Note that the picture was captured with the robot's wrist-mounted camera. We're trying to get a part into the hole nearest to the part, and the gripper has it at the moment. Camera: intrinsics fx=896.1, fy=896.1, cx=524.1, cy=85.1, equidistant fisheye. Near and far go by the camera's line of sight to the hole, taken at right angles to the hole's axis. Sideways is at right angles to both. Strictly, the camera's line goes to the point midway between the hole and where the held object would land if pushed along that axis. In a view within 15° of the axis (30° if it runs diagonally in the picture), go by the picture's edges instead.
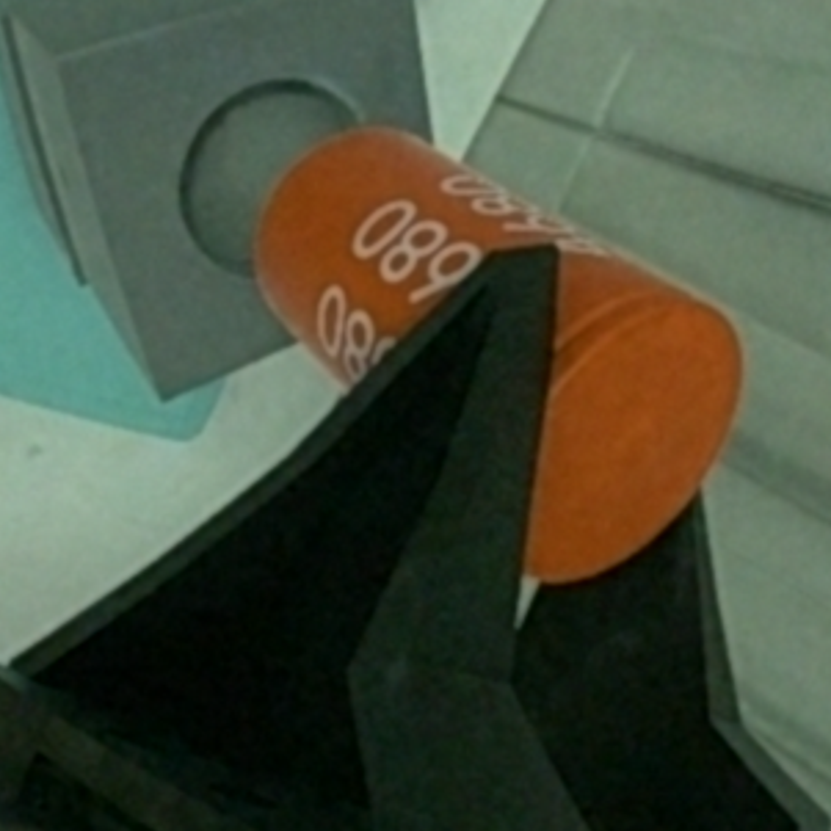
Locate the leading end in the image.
[360, 236]

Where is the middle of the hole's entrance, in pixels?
[279, 182]

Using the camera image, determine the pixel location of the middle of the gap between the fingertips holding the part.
[588, 329]

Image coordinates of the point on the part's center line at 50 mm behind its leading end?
[506, 355]

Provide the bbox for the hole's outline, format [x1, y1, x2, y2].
[180, 79, 369, 279]

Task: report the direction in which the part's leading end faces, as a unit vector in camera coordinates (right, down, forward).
[-0.60, -0.25, 0.76]

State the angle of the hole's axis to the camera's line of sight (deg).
31 degrees

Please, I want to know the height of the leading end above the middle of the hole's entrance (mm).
43.2 mm

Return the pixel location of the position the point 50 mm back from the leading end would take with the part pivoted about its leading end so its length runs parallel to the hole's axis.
[518, 339]

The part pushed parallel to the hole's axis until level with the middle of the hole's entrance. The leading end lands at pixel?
[271, 175]

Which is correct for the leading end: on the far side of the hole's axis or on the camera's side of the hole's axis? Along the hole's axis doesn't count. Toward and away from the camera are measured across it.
Camera's side

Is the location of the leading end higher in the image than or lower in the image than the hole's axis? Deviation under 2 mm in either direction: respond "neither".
neither

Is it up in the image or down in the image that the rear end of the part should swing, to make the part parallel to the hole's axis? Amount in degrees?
Up, 4 degrees

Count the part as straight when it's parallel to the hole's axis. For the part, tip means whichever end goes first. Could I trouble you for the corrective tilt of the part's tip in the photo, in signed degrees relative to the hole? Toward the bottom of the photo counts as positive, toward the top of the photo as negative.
+4°
